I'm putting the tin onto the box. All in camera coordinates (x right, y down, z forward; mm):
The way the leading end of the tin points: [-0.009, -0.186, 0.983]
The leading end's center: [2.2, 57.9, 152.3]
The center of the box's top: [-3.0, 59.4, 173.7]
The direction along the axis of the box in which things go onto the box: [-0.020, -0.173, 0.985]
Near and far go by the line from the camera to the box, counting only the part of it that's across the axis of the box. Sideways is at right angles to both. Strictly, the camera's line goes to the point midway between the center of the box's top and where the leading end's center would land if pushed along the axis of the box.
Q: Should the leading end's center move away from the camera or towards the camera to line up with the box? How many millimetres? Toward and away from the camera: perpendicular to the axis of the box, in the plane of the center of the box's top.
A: Away, 5.1 mm
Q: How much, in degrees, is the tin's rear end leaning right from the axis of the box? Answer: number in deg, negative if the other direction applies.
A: -1
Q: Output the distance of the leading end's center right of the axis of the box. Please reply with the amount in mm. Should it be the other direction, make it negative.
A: 4.9
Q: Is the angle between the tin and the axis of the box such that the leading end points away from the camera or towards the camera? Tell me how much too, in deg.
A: Towards, 1°
